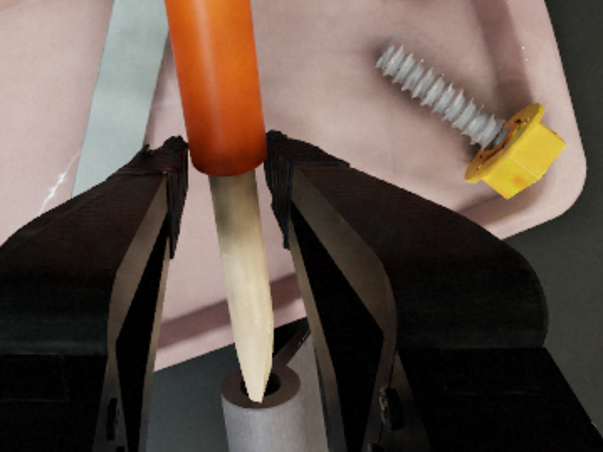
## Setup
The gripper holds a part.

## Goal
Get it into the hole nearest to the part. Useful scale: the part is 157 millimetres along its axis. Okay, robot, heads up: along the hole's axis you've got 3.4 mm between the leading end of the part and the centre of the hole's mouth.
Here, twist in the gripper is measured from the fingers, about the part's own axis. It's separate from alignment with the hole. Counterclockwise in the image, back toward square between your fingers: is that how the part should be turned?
Yes
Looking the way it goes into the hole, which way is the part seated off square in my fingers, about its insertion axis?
Clockwise
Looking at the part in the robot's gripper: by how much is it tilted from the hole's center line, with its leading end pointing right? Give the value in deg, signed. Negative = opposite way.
-0.2
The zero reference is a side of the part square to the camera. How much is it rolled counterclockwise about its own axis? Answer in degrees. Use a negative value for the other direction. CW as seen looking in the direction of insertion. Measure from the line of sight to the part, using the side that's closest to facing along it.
-20.9
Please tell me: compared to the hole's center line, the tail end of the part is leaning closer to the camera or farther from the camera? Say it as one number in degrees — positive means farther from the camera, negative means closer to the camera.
-18.2
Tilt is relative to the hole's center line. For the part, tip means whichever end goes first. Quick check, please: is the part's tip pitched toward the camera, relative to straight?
No
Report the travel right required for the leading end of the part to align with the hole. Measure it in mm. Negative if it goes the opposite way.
0
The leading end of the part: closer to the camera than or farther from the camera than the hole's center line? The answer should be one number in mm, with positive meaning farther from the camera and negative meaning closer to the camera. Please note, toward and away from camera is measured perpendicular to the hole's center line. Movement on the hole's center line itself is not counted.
-6
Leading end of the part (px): (261, 384)
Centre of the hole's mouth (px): (260, 384)
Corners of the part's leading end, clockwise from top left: (260, 365), (272, 367), (262, 403), (249, 401)
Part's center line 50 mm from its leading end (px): (242, 248)
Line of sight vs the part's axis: 41.0 degrees
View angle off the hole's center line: 59.2 degrees
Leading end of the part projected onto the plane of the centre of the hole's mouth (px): (262, 394)
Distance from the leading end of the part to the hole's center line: 6 mm
